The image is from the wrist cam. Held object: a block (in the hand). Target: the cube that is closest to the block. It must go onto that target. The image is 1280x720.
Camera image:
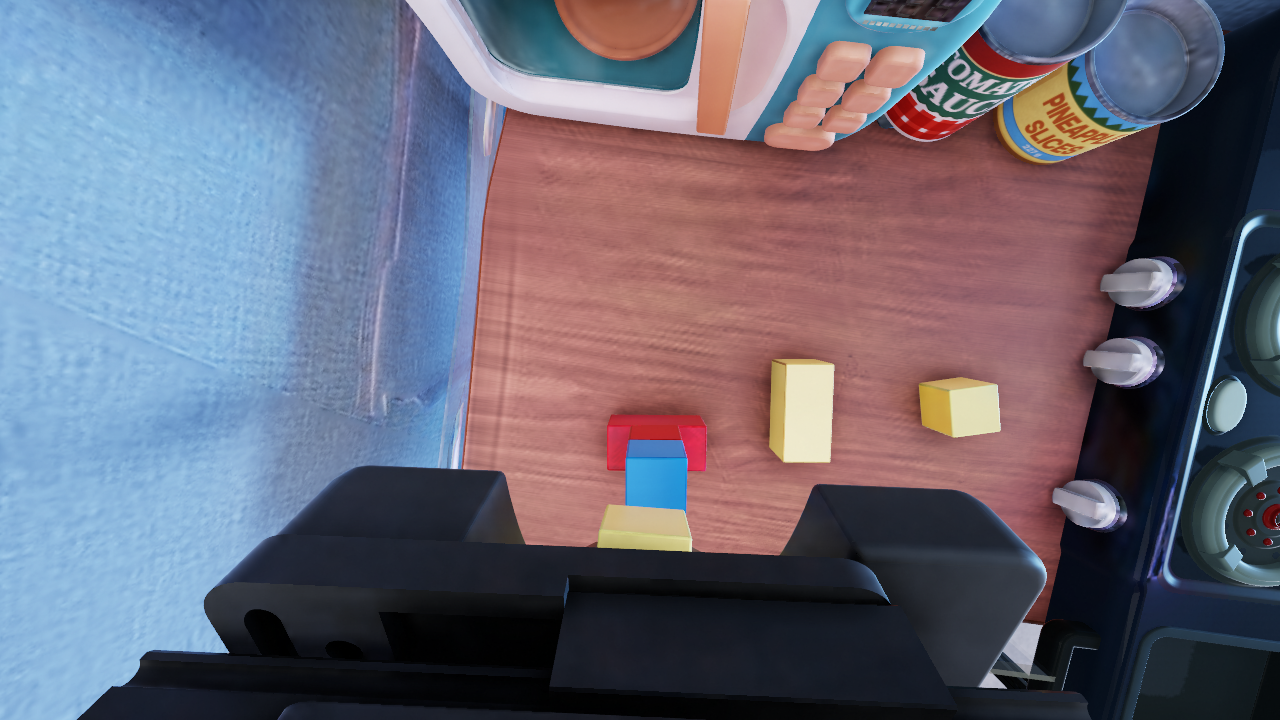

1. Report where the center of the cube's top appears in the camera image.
(656, 487)

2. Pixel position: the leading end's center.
(642, 544)

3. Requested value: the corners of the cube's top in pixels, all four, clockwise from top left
(625, 456), (688, 457), (686, 517), (624, 516)

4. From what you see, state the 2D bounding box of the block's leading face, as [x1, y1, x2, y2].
[600, 503, 684, 585]

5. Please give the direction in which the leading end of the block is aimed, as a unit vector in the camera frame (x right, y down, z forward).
[0.01, 0.06, 1.00]

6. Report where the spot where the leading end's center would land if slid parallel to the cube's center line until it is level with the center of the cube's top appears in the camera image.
(643, 503)

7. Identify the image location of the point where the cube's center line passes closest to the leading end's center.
(658, 524)

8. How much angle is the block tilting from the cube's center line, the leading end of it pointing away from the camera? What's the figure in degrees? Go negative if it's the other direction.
+9

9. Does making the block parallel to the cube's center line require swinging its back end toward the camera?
no

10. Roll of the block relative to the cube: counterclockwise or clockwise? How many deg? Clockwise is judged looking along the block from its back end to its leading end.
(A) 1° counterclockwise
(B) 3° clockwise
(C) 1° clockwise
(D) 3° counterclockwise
B

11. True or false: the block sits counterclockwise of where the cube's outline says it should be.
False.

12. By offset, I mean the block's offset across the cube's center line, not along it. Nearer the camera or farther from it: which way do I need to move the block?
Nearer the camera.
